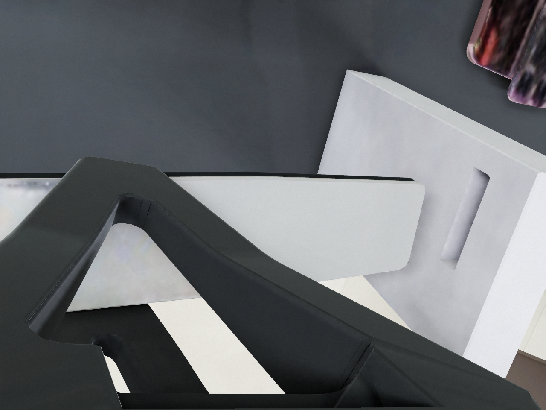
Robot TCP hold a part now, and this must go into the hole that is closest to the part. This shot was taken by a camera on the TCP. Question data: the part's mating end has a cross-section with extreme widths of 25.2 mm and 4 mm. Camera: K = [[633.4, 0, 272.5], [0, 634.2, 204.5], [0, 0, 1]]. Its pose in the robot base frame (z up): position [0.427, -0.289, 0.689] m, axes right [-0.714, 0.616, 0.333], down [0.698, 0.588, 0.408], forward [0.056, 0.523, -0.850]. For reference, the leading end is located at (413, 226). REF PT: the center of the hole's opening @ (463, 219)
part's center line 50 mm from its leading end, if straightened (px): (237, 210)
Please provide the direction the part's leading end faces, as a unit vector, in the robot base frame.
[-0.55, 0.80, -0.24]
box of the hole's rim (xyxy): [439, 166, 490, 271]
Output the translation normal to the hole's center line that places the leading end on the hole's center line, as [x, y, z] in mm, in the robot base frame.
[-2.9, -2.0, 0.5]
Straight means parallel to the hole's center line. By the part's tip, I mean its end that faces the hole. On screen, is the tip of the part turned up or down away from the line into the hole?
up
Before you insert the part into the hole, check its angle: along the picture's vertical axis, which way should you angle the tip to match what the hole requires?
Down
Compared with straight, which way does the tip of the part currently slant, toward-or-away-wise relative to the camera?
Away from the camera
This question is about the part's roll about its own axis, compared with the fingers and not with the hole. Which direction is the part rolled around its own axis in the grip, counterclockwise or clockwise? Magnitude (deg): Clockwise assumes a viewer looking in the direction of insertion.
counterclockwise, 17°
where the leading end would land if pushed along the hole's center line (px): (458, 230)
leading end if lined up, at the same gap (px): (418, 215)
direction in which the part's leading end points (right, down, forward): [0.81, -0.01, 0.59]
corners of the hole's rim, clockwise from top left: (474, 166), (490, 176), (454, 271), (439, 259)
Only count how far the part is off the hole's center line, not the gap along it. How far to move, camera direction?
1.8 mm toward the camera.
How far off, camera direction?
1.8 mm too far from the camera.
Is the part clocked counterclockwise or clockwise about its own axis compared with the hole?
counterclockwise
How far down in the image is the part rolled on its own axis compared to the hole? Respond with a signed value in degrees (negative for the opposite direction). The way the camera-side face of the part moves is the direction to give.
-5
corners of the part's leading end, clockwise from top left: (418, 183), (429, 188), (408, 267), (397, 261)
